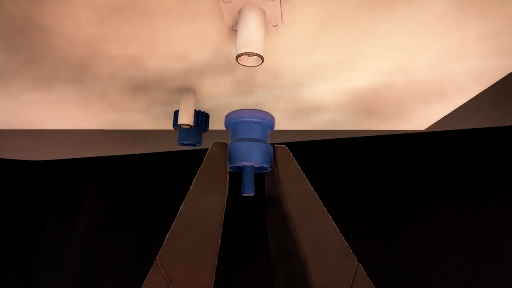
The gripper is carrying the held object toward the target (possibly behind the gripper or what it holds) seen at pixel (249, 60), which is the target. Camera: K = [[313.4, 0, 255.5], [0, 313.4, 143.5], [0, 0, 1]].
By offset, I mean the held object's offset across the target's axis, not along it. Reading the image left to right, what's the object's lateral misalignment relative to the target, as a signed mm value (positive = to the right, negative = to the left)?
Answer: +0.7 mm
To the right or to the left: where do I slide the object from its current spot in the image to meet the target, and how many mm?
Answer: To the left, 0.7 mm
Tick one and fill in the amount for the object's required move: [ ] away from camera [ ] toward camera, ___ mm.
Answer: Toward camera, 1.7 mm
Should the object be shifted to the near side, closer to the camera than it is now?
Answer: Yes
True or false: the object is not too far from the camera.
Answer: False
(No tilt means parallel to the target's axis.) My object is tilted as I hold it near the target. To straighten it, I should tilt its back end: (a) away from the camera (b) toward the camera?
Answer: a
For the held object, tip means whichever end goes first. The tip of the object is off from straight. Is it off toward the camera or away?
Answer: away
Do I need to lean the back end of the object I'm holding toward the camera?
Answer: No.
